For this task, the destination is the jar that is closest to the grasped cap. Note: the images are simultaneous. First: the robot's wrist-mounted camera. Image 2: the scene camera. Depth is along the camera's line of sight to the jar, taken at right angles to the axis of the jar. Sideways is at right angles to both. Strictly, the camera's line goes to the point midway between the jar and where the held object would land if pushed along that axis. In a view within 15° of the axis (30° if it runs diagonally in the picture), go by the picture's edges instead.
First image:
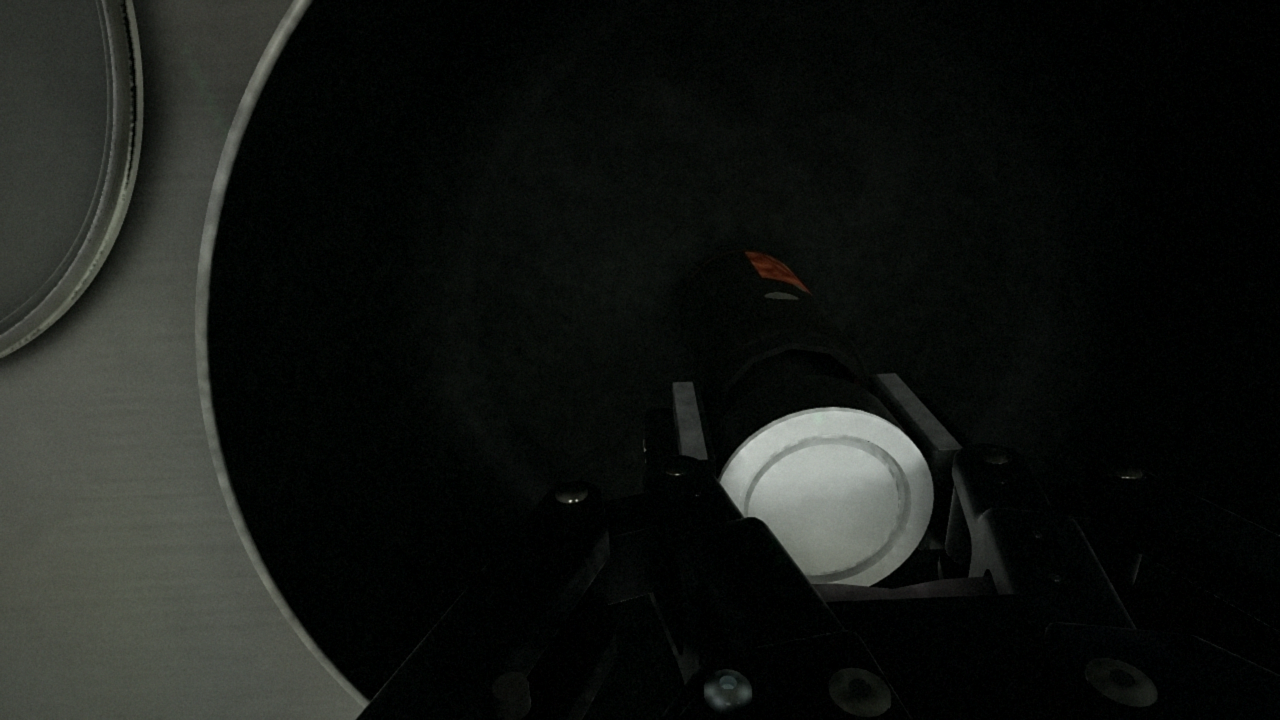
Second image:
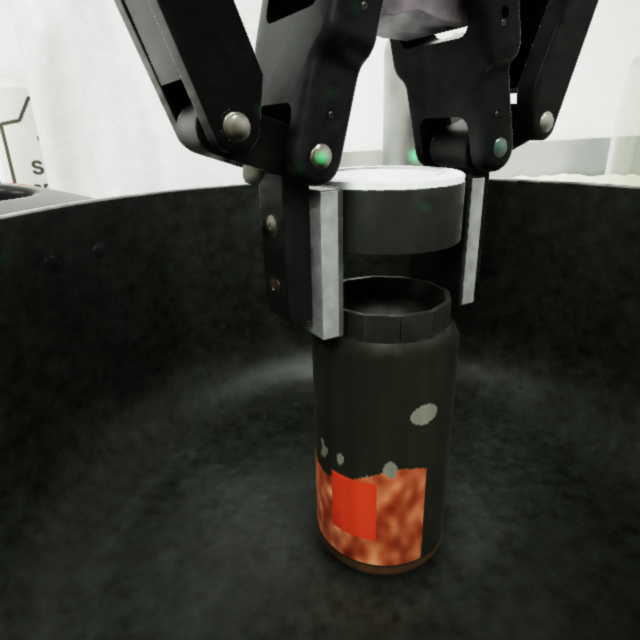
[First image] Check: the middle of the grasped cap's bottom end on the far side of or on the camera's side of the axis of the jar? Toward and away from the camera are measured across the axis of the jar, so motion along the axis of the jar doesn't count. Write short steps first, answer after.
The first image: leading end at (802, 465), jar at (793, 416)
The second image: leading end at (381, 237), jar at (385, 293)
Let g be the gap along the axis, d the offset away from the first image's camera, and s the offset to the right in the first image
s ≈ -3.0 mm
In the first image it looks 9.9 mm out along the axis: 0.49 g + 0.87 d + 0.02 s = 9.9
In the second image it looks 15.3 mm out along the axis: 0.95 g + 0.14 d - 0.28 s = 15.3
Solving: g = 14.8 mm, d = 3.1 mm
Answer: Far side
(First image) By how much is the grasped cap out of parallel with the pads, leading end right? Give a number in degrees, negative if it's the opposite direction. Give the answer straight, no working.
0
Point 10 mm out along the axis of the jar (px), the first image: (804, 437)
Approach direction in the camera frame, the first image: [-0.01, -0.37, 0.93]
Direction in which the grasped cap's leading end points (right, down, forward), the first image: [-0.02, -0.36, 0.93]
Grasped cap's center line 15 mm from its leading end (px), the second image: (382, 179)
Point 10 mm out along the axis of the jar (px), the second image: (386, 258)
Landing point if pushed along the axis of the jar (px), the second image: (380, 289)
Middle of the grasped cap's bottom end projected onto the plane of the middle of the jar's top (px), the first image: (787, 432)
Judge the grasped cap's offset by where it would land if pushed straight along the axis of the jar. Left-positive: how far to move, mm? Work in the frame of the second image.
-1.4 mm
